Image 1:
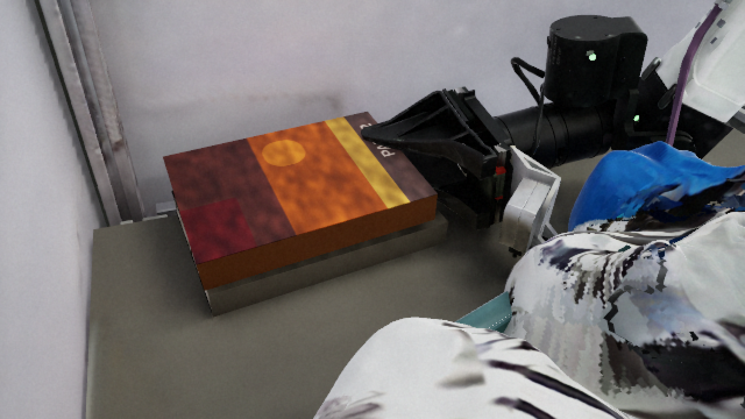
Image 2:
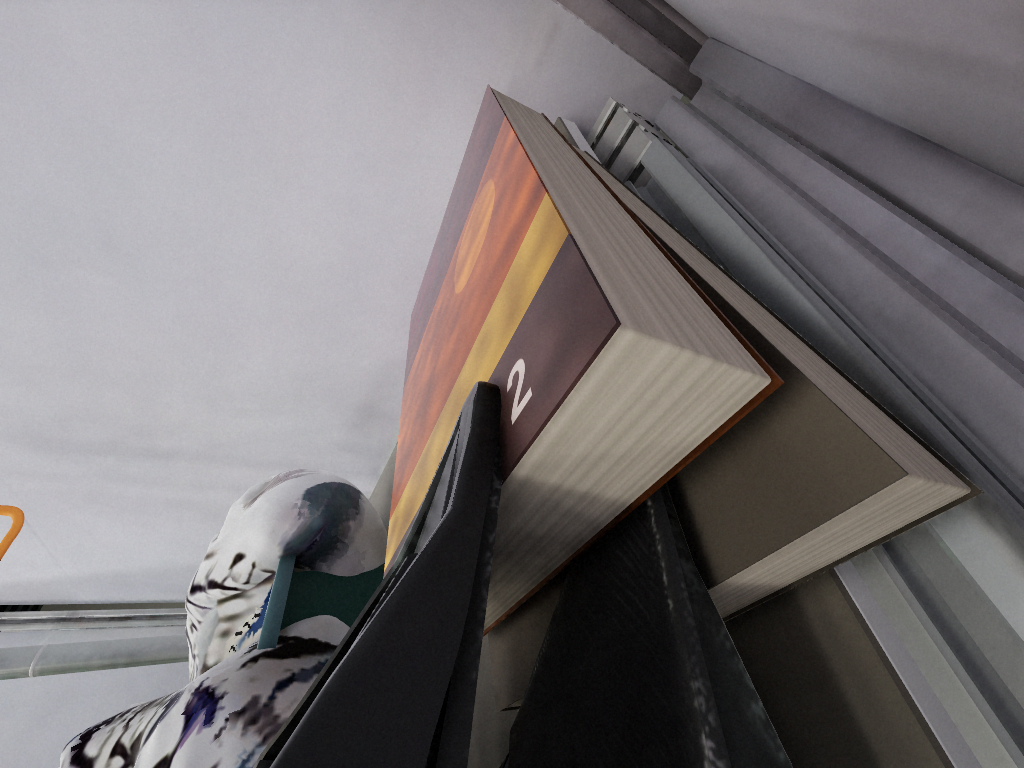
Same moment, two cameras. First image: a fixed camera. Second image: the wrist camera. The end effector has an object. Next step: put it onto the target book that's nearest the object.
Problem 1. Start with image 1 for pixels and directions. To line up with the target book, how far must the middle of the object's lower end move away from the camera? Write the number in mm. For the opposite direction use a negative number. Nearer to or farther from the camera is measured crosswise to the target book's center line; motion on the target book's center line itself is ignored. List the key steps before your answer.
Image 1: leading end at (299, 200), target book at (308, 206)
Image 2: leading end at (509, 336), target book at (526, 355)
Let g be the gap along the axis, d the offset away from image 1's camera, and s the offset to the right in image 1
s ≈ -7.6 mm
In image 1 it looks 4.8 mm out along the axis: 0.77 g + 0.64 d + 0.01 s = 4.8
In image 2 it looks 8.5 mm out along the axis: 0.91 g - 0.34 d - 0.25 s = 8.5
Solving: g = 7.0 mm, d = -0.8 mm
=> +0.8
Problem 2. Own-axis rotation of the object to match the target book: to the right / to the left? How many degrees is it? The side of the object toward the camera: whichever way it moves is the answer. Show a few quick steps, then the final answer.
Across its leading end, its midline runs from (185, 231) to (398, 173)
Matched to the target book, that would run from (186, 233) to (397, 172)
So it's rolled about 1° to the left
=> Right, 1 degree
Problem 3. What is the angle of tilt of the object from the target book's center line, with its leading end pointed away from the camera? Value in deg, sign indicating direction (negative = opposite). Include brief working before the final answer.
If it were straight, the object would be seen about 51° from end-on
It's seen about 49° from end-on
Its back end leans 51 - 49 = 2° nearer to the camera, so its leading end points further from the camera
=> +2
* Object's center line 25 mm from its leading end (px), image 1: (297, 177)
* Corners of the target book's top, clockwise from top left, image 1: (170, 190), (378, 143), (449, 222), (208, 295)
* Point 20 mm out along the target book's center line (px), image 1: (308, 187)
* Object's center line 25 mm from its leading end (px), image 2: (450, 318)
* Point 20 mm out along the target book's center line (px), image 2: (480, 343)
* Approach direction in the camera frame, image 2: [0.89, 0.21, 0.41]
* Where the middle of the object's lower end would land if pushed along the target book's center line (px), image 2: (524, 340)
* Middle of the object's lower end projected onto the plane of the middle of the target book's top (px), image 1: (299, 207)
